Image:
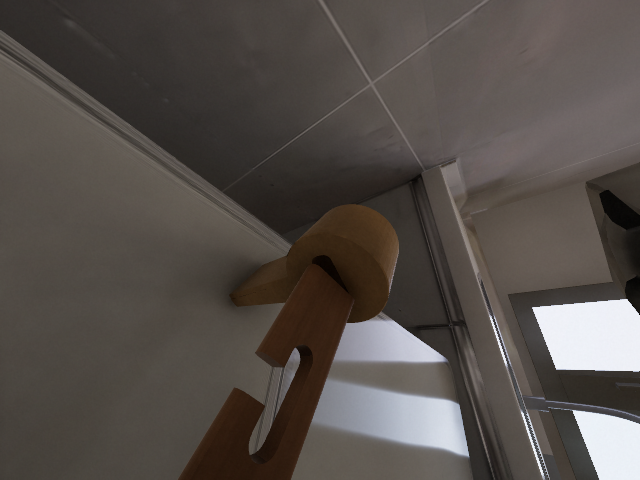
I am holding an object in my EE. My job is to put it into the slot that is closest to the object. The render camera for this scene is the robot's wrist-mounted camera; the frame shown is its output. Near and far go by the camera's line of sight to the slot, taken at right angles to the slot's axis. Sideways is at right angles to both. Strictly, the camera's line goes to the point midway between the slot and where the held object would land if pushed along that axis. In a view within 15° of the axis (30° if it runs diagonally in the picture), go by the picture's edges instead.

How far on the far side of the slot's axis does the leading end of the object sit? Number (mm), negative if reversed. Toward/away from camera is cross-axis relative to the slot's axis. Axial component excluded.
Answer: -2
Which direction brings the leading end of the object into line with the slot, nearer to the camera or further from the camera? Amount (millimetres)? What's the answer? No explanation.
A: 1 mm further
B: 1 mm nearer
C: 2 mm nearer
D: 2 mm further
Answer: D
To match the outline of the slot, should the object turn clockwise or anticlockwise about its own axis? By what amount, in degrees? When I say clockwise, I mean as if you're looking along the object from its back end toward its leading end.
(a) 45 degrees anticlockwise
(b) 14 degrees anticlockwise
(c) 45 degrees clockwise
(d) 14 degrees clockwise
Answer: d
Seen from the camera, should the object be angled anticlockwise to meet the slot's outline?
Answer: No
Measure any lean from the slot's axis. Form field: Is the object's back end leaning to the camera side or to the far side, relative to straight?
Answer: The back end leans 11° to the far side.
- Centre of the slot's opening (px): [332, 282]
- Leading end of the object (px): [330, 284]
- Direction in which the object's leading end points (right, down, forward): [0.39, -0.62, 0.68]
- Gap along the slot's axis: 4 mm
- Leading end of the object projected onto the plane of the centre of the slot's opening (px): [333, 279]
